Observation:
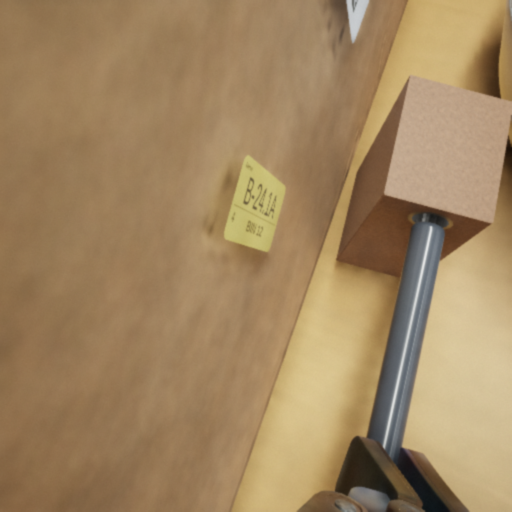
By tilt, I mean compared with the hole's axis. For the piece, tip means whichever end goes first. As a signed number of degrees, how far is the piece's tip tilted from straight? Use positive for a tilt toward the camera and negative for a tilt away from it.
+2°
